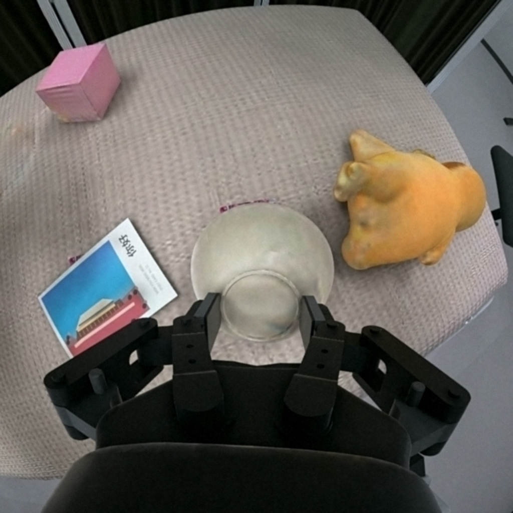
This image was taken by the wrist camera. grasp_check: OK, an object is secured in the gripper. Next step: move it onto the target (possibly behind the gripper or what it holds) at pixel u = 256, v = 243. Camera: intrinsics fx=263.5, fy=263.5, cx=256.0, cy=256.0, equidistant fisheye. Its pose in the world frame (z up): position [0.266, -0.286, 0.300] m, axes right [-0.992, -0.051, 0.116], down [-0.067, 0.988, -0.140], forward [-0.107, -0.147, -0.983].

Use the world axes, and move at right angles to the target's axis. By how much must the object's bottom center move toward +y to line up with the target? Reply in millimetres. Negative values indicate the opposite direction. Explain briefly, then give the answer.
Move to the right ≈ 0.7 mm, along [-1.00, -0.05, 0.00]
Move toward the bottom of the picture ≈ -32.9 mm, along [-0.05, 1.00, 0.00]
y: 0.7 × -0.05 + -32.9 × 1.0 = -32.9 mm
Answer: -32.9

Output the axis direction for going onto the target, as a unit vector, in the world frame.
[0.00, 0.00, -1.00]

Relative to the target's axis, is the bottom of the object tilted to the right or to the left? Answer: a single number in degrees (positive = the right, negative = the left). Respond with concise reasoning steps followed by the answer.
Bottom at (262, 273)
50 mm back along its center line: (260, 301)
If it were straight, that would be at (273, 267)
The difference has a component of 11.2 px to the left
At about 1.59 px/mm, that's 11.2 / 1.59 = 7.0 mm
Its back end leans asin(7.0 / 50) = 8° that way, so its bottom points to the right
Answer: 8

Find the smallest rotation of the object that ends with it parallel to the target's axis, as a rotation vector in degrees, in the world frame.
[25, -7, 0]

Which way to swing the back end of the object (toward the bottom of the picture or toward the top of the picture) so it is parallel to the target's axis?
up

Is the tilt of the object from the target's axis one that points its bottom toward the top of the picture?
yes

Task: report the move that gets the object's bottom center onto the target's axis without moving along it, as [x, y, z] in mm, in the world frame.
[1.0, -32.9, 0.0]

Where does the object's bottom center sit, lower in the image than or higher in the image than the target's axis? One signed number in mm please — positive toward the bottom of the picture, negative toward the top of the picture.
32.9

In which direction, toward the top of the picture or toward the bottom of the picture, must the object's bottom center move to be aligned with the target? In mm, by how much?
up, 32.9 mm

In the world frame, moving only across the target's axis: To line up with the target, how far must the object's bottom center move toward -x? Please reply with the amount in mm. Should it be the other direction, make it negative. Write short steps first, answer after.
Move to the right ≈ 0.7 mm, along [-1.00, -0.05, 0.00]
Move toward the bottom of the picture ≈ -32.9 mm, along [-0.05, 1.00, 0.00]
x: 0.7 × -1.0 + -32.9 × -0.05 = 0.9 mm
Answer: -0.9

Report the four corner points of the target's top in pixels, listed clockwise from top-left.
(218, 206), (275, 197), (295, 281), (236, 294)

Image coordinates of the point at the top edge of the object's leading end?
(261, 200)

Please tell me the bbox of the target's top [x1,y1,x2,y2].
[218, 197, 295, 294]

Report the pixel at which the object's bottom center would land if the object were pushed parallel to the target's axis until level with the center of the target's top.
(256, 277)

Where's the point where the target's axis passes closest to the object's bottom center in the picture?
(262, 233)
